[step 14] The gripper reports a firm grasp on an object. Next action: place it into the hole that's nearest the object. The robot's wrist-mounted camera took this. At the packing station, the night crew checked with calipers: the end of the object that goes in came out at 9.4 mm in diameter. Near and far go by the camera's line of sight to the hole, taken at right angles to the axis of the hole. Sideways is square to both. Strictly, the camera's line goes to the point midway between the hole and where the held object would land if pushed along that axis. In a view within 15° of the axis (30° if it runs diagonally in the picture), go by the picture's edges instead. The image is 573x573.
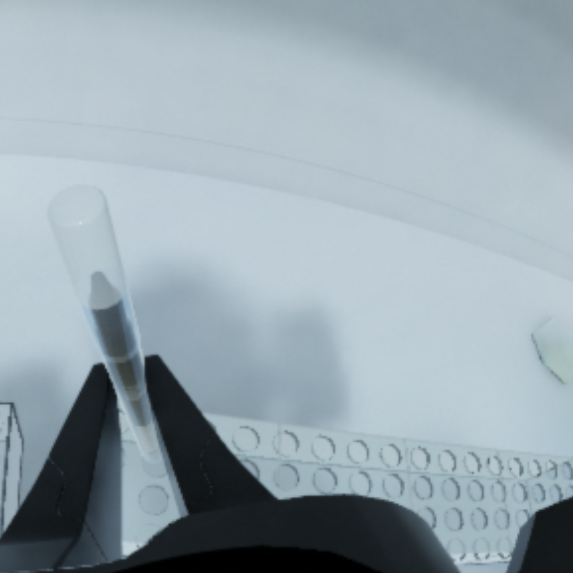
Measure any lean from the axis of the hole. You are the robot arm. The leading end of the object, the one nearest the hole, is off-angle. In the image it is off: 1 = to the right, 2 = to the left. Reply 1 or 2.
1
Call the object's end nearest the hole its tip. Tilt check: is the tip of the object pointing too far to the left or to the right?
right
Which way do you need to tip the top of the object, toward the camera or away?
away
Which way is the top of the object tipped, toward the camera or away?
toward
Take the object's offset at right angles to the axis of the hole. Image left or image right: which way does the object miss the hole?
Image left
